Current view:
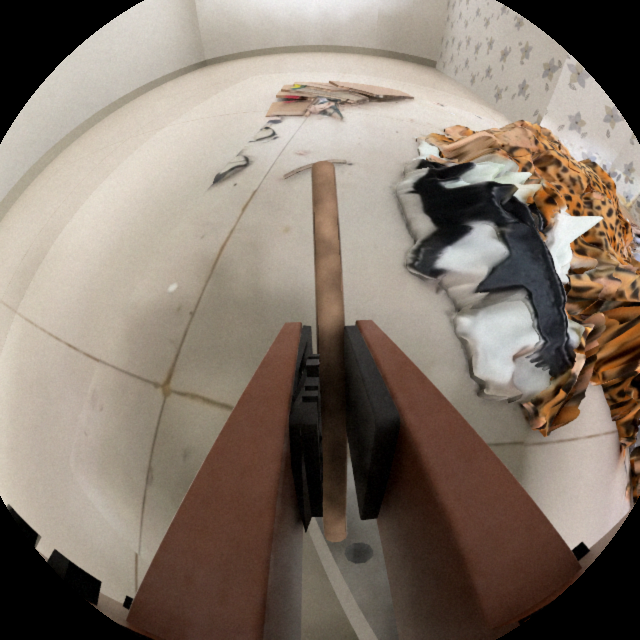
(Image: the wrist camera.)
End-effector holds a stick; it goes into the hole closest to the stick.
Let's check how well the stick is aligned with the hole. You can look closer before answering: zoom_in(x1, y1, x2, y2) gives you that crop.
zoom_in(290, 480, 440, 630)
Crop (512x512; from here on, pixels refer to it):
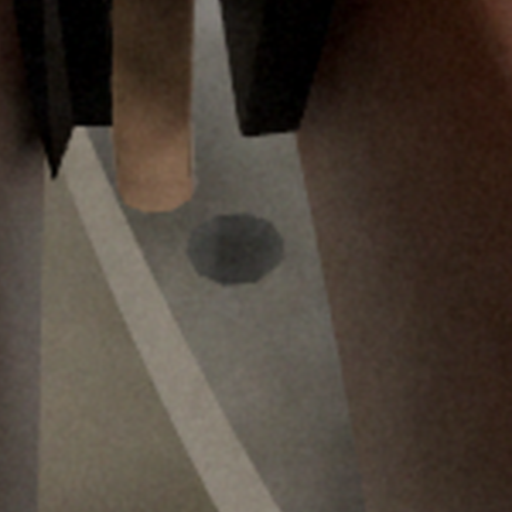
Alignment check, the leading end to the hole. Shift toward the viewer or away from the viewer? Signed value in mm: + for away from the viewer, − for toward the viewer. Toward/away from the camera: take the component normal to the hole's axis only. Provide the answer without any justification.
-3
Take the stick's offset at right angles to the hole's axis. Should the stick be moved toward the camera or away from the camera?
toward the camera
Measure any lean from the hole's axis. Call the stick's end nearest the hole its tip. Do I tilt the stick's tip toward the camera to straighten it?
No.
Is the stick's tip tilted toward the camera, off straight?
Yes.
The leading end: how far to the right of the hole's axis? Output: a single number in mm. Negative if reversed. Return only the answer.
-8
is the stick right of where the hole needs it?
no
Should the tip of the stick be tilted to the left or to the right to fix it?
The tip should be tilted to the left.
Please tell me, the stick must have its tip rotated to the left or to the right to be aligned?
To the left.
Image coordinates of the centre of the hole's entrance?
(236, 248)
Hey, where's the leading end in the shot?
(156, 187)
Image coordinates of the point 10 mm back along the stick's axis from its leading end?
(154, 112)
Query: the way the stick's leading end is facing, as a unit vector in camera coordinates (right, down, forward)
[0.04, 0.99, -0.09]
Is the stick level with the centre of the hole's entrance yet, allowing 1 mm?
no
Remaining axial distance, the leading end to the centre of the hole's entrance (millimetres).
6 mm
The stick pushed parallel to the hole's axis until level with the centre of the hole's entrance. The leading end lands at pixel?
(156, 222)
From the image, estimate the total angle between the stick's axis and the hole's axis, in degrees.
9
